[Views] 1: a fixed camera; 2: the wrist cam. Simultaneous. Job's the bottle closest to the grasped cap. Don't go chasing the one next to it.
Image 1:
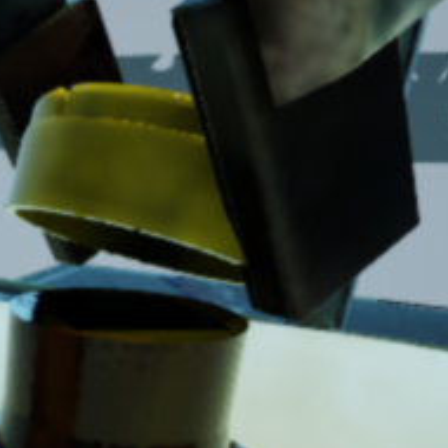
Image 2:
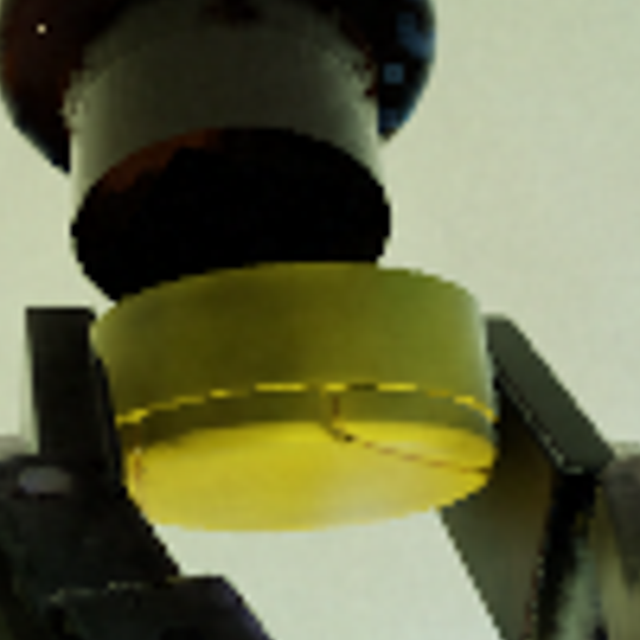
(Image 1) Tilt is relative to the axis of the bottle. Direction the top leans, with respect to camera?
Away from the camera.
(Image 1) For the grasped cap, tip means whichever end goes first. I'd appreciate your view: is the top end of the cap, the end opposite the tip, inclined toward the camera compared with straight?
No
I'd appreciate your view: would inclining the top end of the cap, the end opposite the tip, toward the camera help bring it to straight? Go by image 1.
Yes
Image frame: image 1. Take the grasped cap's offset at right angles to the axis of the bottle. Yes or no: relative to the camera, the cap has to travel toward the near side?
Yes
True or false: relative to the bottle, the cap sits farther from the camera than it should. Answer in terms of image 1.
True
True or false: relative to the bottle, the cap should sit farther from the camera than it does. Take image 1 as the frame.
False
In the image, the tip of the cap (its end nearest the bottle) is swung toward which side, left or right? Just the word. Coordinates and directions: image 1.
left
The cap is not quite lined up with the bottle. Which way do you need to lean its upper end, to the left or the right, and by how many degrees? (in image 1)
To the left, 12°
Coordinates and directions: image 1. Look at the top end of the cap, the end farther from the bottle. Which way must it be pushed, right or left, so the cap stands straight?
Left
